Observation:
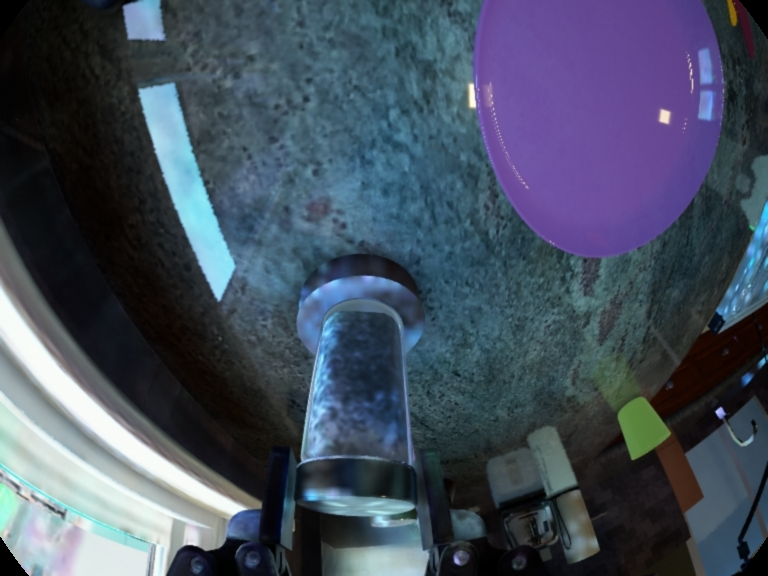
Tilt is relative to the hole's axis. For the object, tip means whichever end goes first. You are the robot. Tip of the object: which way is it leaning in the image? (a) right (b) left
a
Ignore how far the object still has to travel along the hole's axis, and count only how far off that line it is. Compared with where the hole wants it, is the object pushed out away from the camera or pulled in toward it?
Pulled in
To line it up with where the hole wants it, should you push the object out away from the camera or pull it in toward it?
Push out
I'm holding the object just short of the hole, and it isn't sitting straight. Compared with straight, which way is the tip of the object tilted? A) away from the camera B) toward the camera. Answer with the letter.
B
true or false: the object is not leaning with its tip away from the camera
true
